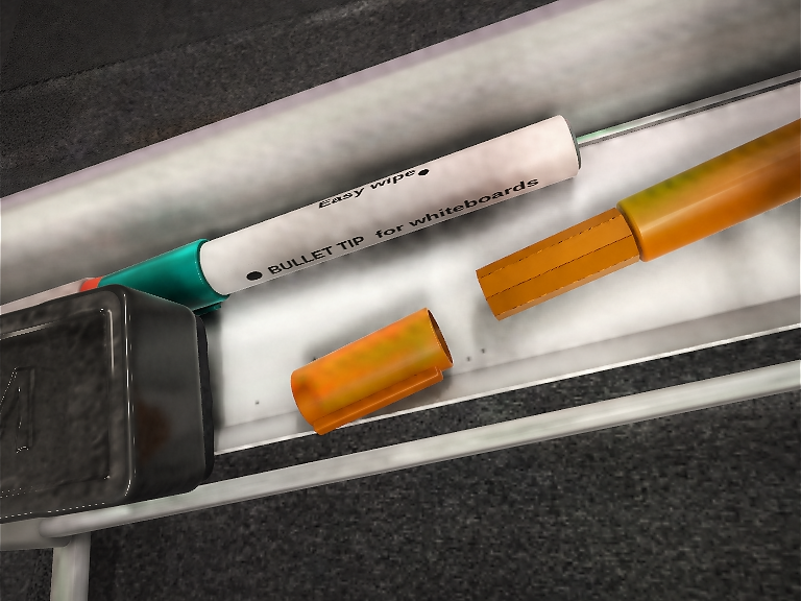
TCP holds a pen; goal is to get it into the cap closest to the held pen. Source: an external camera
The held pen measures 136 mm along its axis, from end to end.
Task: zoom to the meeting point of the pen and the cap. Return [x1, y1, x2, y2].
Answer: [270, 90, 640, 460]
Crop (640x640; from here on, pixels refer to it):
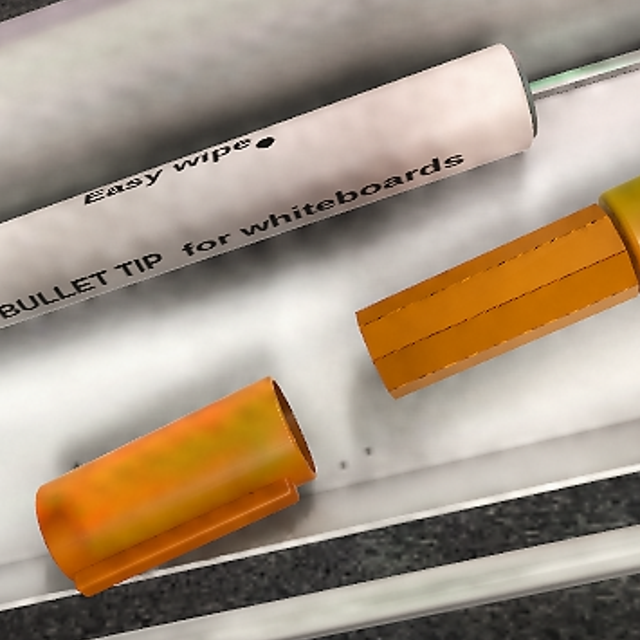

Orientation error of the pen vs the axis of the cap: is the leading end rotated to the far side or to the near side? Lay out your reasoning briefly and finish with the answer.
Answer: If it were straight, the pen would be seen about 91° from end-on
It's seen about 85° from end-on
Its back end leans 91 - 85 = 6° to the near side, so its leading end points to the far side
Answer: far side

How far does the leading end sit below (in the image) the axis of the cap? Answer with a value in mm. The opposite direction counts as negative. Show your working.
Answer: Leading end at (375, 355), cap at (294, 426)
Gap along the axis ≈ 14.7 mm
Pushed straight in, it lands at (282, 398)
Its miss has a component of 30.4 px toward the top of the picture
Scale that way ≈ 6.94 px/mm
Offset = 30.4 / 6.94 = 4.4 mm
Answer: -4.4

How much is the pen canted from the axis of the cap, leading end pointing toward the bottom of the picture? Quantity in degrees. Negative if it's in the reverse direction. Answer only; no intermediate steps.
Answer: -1
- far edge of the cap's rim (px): (297, 423)
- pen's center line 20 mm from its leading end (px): (507, 297)
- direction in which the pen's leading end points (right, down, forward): [-0.89, 0.40, 0.23]
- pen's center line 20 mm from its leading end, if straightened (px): (505, 296)
